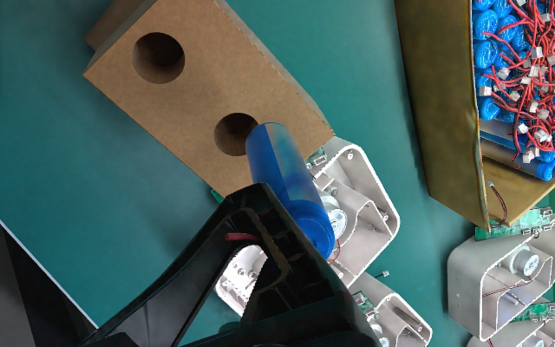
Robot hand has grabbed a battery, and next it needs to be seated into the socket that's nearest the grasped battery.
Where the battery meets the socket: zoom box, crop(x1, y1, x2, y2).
crop(130, 20, 370, 260)
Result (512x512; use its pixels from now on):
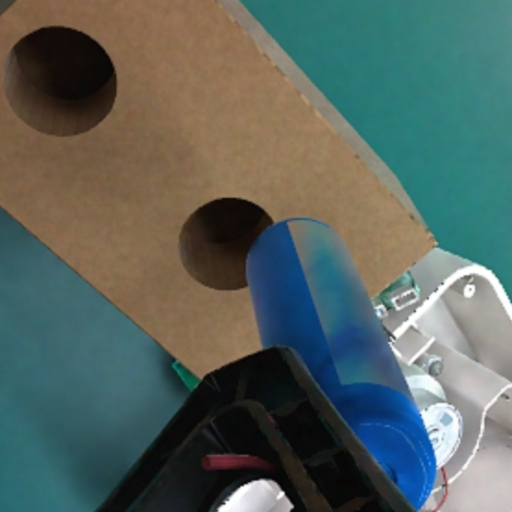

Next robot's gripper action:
Shift the battery 0.0112 m left and 0.0046 m farther from the camera. Then guide it straight in.
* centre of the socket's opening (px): (229, 245)
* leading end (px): (296, 263)
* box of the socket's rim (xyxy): [178, 197, 279, 290]
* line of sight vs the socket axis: 24.1 degrees
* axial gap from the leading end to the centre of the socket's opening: 0.0254 m
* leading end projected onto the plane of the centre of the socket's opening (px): (279, 209)
